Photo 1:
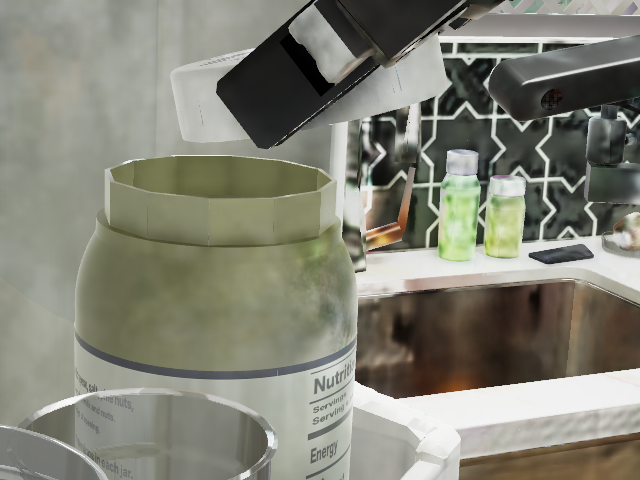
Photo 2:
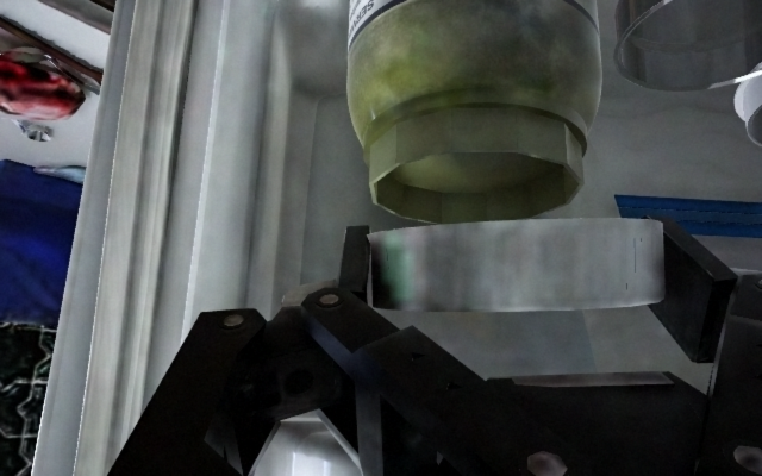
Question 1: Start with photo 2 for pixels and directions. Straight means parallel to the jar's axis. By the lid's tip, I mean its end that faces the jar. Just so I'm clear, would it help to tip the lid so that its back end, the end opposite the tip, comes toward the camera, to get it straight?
Yes

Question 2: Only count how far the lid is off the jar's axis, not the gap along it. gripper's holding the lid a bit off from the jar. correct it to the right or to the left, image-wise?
to the left

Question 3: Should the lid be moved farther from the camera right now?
Yes

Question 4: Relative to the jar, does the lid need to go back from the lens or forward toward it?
Back from the lens, 29 mm.
